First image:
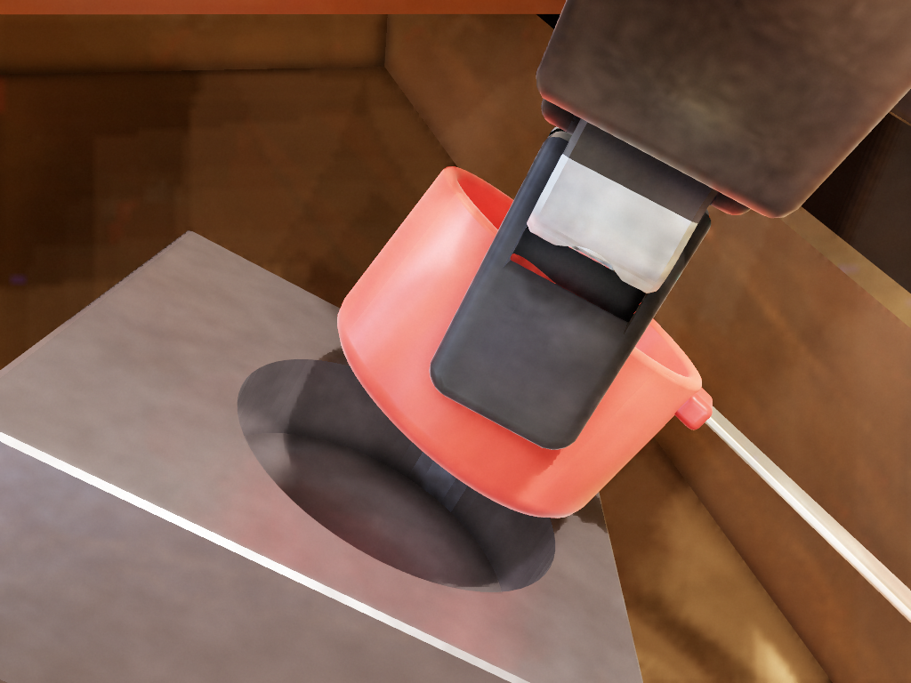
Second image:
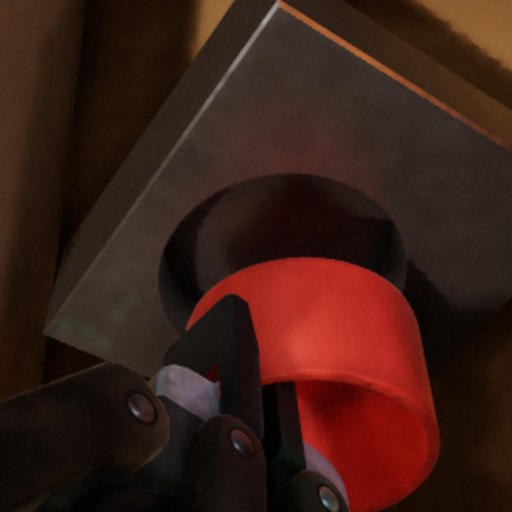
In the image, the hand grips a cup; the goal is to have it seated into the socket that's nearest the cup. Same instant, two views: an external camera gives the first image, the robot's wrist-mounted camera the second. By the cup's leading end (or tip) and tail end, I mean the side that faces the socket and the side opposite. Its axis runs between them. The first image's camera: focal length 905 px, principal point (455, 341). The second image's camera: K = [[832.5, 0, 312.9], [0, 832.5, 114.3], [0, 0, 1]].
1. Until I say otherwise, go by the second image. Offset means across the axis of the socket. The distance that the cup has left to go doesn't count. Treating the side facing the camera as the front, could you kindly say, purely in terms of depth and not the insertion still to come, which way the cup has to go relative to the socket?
Toward the front

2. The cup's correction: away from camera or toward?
Toward the camera.

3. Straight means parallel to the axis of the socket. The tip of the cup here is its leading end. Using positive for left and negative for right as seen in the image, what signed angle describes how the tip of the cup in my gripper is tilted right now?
-5.2°

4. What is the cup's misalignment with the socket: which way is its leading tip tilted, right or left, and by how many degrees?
Right, 5.2 degrees

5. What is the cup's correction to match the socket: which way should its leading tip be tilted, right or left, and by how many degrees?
Left, 5.2 degrees

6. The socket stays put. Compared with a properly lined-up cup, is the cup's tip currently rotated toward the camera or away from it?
The tip is rotated 8.4° toward the camera.

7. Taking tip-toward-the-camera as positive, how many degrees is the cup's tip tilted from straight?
8.4 degrees

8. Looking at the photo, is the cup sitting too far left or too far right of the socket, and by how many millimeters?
Too far right, 2.4 mm

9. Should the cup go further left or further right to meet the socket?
left

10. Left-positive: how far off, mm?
-2.4 mm
